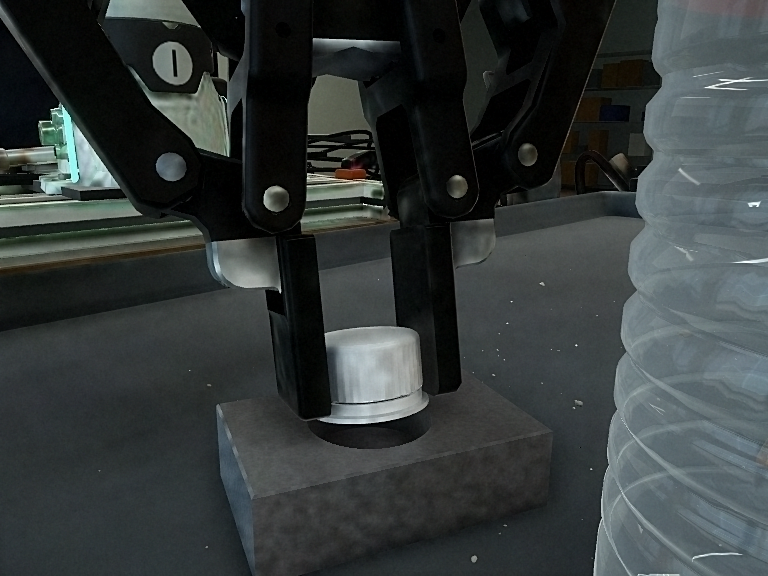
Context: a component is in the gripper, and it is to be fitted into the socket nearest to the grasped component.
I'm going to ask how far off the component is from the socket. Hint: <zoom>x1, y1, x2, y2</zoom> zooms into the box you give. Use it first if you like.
<zoom>190, 290, 440, 540</zoom>
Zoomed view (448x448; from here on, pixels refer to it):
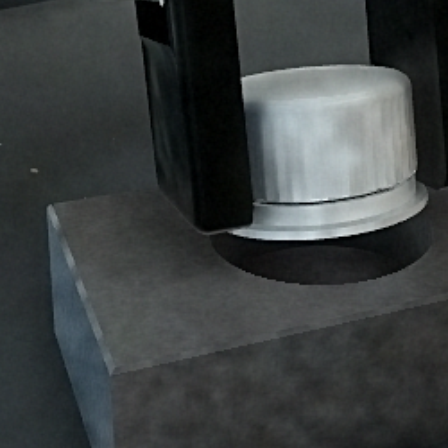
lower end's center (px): (320, 209)
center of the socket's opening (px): (321, 228)
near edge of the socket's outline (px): (321, 285)
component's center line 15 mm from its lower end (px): (310, 92)
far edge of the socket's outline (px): (322, 181)
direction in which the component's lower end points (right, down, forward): [0.08, 0.99, 0.09]
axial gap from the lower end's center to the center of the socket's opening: 3.0 mm
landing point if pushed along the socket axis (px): (319, 230)
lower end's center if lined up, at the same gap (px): (322, 206)
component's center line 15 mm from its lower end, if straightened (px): (320, 97)
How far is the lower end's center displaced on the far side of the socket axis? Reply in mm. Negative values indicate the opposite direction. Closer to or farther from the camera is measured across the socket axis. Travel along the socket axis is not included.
-0.7
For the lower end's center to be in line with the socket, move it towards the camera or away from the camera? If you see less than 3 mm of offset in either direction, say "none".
none
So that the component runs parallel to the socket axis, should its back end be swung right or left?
right
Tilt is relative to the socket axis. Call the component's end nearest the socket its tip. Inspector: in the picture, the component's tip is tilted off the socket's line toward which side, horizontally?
Right
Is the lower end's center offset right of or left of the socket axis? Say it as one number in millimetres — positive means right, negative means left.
-0.3
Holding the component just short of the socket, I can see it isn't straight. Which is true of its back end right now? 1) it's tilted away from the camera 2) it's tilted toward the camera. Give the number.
1
